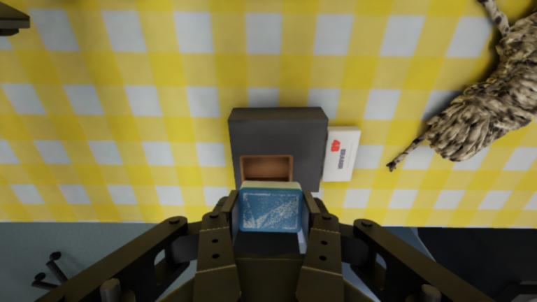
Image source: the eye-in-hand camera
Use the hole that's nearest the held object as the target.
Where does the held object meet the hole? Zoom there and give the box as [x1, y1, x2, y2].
[180, 140, 310, 270]
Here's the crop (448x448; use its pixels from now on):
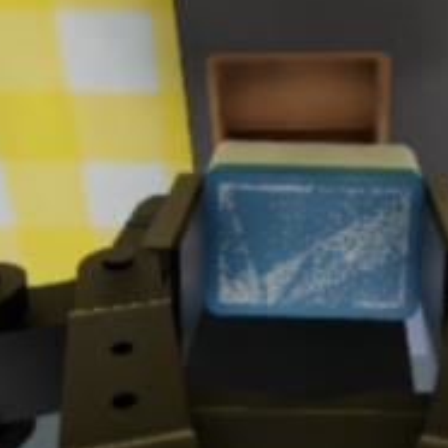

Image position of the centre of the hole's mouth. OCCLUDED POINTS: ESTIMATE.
[299, 108]

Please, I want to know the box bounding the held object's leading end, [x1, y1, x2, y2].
[218, 138, 411, 271]

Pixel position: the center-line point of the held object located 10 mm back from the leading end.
[312, 226]

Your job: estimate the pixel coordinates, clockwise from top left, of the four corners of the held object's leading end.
[218, 138], [411, 143], [404, 271], [218, 265]

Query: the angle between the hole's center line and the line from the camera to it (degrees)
36

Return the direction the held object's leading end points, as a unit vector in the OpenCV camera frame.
[0.02, -0.20, 0.98]

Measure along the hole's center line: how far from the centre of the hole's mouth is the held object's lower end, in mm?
39 mm

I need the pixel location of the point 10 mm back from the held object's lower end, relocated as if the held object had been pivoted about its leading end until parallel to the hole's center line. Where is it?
[313, 239]

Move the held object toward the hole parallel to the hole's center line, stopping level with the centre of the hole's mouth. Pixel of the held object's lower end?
[312, 103]

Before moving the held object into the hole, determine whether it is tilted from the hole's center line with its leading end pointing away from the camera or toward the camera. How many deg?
19° away

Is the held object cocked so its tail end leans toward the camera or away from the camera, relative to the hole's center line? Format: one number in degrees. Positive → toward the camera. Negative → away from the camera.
19

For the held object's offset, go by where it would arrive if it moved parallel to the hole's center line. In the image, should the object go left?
Yes

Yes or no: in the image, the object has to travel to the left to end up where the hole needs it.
Yes

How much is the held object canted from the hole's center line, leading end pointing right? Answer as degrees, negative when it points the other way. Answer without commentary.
1

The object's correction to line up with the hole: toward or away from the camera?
Away

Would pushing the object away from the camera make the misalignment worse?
No

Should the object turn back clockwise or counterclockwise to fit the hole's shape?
counterclockwise
